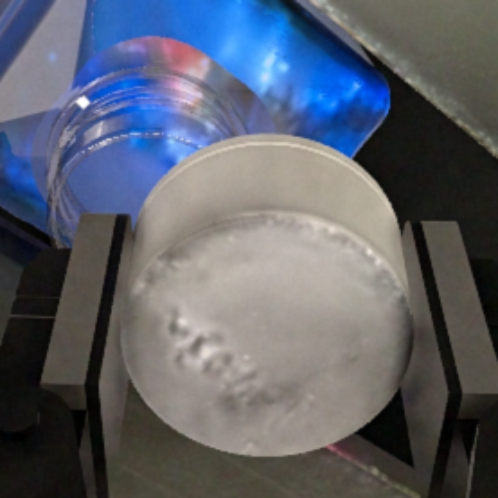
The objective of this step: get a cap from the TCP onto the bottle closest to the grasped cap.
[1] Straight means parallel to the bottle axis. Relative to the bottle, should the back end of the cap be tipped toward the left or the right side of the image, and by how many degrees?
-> Toward the right side, 6.3 degrees

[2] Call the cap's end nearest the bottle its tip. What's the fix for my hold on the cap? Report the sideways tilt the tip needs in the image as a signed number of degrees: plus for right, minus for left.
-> -6.3°

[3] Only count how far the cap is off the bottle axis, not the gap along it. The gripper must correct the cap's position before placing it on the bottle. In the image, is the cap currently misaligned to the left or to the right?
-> To the right
